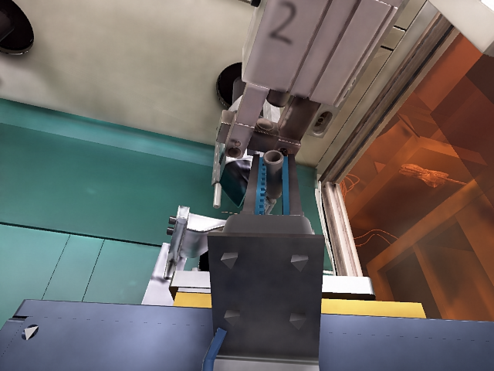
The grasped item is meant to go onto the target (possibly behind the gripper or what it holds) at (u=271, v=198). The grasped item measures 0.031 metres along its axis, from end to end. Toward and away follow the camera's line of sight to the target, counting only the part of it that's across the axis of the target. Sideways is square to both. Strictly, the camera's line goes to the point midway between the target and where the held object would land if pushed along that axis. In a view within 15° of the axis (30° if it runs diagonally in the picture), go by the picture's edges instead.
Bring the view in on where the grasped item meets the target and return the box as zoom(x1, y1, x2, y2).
zoom(240, 140, 340, 240)
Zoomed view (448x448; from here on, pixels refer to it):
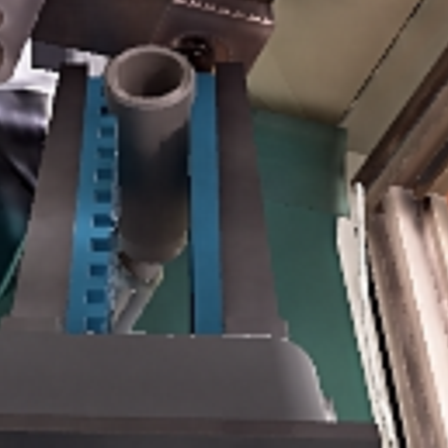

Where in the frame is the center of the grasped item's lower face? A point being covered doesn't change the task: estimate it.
[152, 238]

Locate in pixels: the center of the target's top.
[140, 262]

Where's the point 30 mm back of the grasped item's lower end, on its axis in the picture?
[149, 77]

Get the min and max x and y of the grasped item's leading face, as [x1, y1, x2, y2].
[118, 212, 187, 264]

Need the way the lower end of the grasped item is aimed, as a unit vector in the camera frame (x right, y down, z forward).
[0.08, 0.67, 0.74]

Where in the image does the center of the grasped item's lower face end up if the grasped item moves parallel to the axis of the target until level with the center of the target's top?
[141, 258]

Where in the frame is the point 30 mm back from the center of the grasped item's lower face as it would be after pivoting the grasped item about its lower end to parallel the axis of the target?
[240, 87]

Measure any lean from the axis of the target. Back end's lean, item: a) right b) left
b

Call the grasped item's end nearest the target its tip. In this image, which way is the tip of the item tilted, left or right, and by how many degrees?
Right, 20 degrees
